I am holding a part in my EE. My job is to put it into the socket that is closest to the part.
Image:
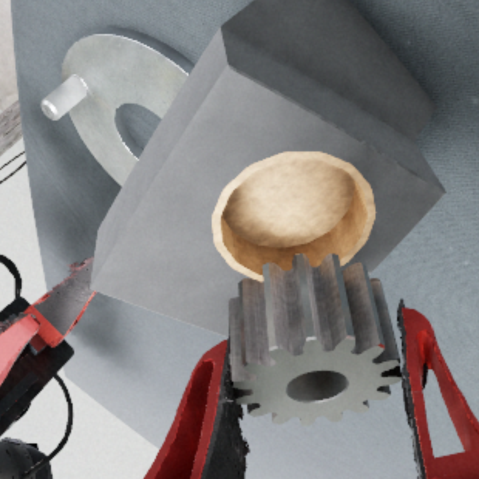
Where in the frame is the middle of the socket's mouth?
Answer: (295, 223)
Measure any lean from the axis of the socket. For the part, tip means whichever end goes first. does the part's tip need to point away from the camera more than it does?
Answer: yes
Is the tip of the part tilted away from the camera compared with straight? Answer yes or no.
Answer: no
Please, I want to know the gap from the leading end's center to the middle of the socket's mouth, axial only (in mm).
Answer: 26.6 mm
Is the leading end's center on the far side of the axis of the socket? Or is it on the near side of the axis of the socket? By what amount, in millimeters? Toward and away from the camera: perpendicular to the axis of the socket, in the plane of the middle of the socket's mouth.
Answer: Far side, 7.3 mm
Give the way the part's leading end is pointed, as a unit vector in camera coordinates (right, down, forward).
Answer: [-0.05, -0.74, 0.67]
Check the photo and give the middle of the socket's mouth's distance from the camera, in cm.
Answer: 17.2 cm
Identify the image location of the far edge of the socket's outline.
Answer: (308, 275)
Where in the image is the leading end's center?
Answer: (306, 305)
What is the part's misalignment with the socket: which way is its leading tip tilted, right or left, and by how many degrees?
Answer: Right, 5 degrees
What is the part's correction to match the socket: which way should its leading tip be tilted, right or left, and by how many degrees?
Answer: Left, 5 degrees
